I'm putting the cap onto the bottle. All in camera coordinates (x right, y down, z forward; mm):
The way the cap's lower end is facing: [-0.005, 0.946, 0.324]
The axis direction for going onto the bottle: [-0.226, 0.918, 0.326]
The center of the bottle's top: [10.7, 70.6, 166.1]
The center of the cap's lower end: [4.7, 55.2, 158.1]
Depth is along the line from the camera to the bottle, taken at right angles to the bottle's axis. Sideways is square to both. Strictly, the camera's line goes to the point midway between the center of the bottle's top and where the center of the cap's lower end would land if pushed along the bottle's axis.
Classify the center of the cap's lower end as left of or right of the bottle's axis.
left
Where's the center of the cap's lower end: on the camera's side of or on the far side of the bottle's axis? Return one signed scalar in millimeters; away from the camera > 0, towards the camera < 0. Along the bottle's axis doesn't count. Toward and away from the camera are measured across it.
-5
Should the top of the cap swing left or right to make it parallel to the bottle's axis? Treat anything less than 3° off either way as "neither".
right
